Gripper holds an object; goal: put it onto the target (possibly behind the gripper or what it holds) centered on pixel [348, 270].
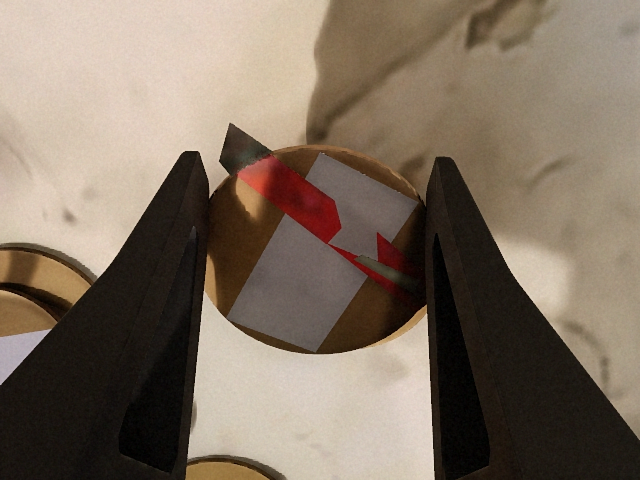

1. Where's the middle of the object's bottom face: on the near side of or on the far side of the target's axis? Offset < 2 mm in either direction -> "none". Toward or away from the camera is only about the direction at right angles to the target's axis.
near side

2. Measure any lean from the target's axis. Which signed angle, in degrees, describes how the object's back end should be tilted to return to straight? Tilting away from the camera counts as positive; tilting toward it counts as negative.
-8°

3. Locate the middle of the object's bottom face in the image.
[316, 257]

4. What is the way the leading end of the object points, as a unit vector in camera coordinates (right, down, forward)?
[0.03, -0.51, 0.86]

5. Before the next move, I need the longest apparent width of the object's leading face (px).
241 px

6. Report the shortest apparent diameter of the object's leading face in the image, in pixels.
204 px

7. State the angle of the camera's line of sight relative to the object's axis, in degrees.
32°

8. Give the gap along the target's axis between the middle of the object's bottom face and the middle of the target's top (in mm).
34.6 mm

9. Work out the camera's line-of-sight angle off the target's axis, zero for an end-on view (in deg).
26°

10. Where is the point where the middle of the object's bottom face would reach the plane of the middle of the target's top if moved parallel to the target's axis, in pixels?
[320, 207]

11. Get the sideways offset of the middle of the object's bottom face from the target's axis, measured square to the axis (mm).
21.3 mm
